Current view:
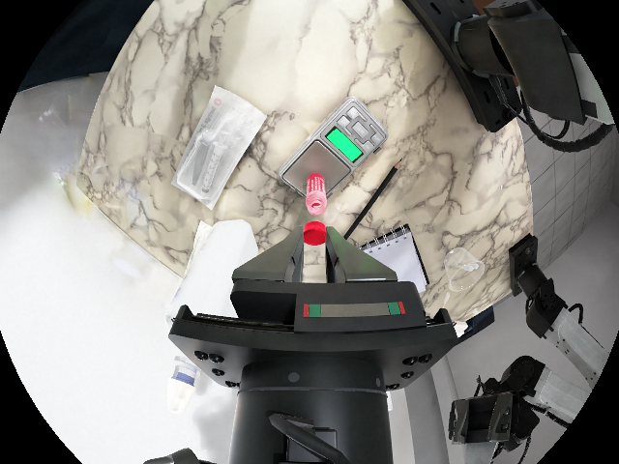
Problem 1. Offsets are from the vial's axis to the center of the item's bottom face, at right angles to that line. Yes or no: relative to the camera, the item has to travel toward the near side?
No

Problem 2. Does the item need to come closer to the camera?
No.

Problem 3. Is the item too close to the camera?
Yes.

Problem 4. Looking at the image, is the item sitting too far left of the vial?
Yes

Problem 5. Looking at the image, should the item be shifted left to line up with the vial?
No

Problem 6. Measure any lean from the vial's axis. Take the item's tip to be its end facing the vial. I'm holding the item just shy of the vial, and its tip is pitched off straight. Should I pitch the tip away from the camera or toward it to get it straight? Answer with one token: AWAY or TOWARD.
AWAY

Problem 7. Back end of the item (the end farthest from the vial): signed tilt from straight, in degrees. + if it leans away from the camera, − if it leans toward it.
13.7°
